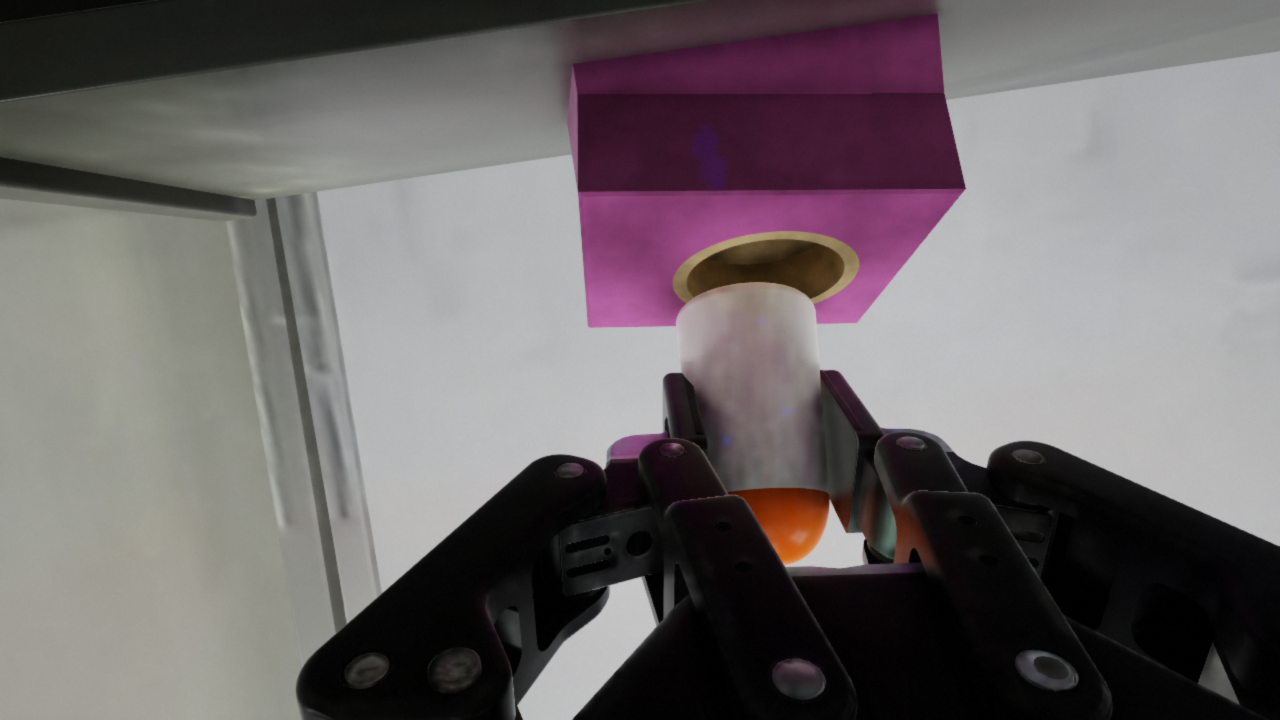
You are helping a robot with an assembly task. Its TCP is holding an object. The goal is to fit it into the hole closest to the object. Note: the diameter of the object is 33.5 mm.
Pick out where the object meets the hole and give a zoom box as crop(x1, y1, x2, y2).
crop(540, 140, 990, 590)
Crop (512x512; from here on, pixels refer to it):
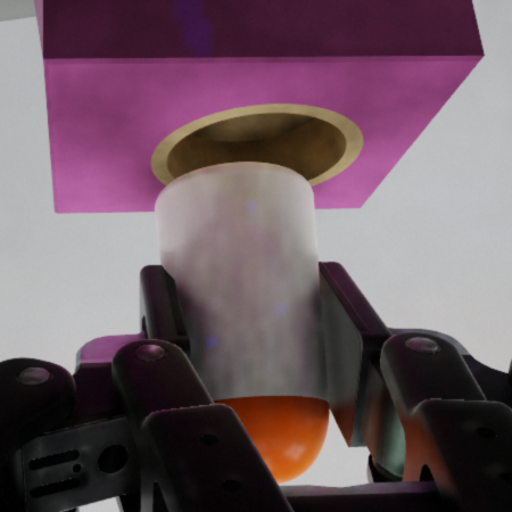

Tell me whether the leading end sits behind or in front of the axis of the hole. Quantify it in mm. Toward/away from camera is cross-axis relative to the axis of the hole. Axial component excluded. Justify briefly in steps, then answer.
Leading end at [231, 192], hole at [255, 157]
Gap along the axis ≈ 3.8 mm
Pushed straight in, it lands at [230, 176]
Its miss has a component of 15.7 px away from the viewer
Scale that way ≈ 2.04 px/mm
Offset = 15.7 / 2.04 = 7.7 mm
=> Behind, 7.7 mm

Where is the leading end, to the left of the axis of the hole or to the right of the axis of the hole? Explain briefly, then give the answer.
Leading end at [231, 192], hole at [255, 157]
Gap along the axis ≈ 3.8 mm
Pushed straight in, it lands at [230, 176]
Its miss has a component of 26.4 px to the left
Scale that way ≈ 4.81 px/mm
Offset = 26.4 / 4.81 = 5.5 mm
=> Left

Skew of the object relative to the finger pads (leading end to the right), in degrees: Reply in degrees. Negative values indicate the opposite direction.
0

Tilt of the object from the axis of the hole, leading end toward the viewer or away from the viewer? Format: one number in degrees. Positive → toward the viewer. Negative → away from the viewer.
-1
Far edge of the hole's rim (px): [257, 193]
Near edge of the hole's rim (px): [252, 114]
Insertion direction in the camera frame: [-0.03, -0.94, 0.35]
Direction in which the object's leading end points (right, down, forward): [-0.03, -0.93, 0.36]
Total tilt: 1°
